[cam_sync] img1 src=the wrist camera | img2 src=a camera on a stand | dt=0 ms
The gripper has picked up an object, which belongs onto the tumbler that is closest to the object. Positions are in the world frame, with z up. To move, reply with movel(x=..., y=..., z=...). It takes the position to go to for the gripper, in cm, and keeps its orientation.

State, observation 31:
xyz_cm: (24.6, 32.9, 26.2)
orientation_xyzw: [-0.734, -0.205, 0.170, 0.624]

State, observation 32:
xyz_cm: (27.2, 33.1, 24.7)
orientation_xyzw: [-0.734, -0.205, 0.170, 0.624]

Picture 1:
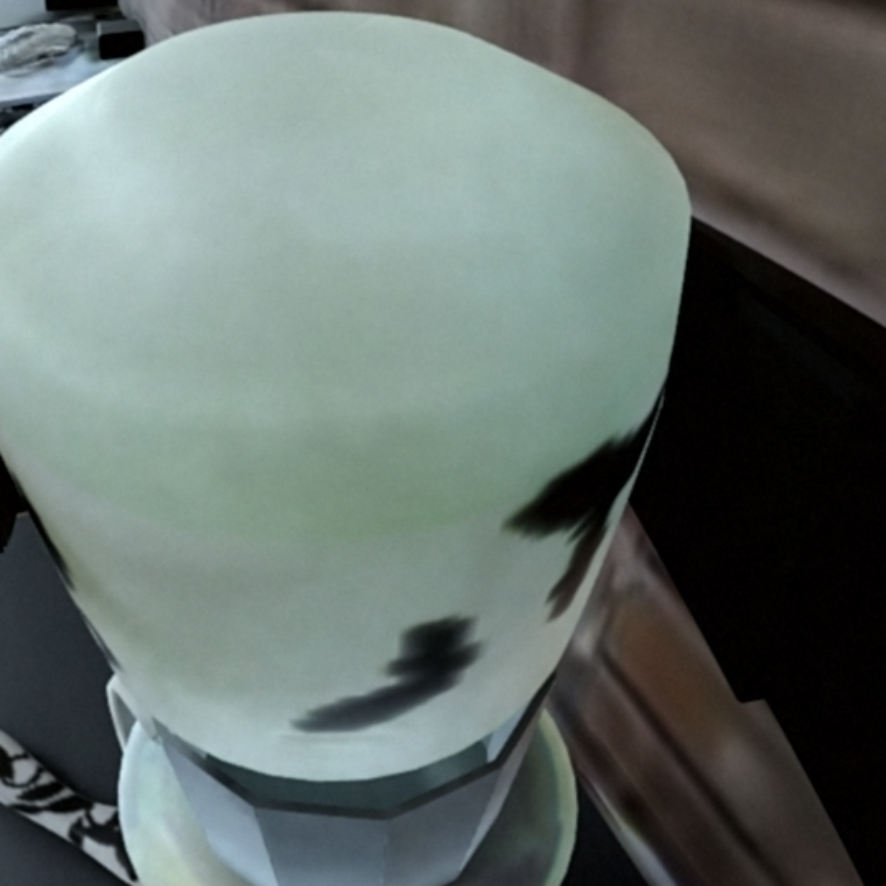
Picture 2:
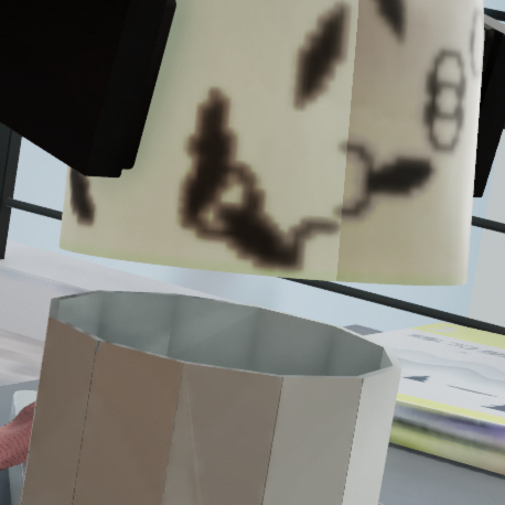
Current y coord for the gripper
33.1
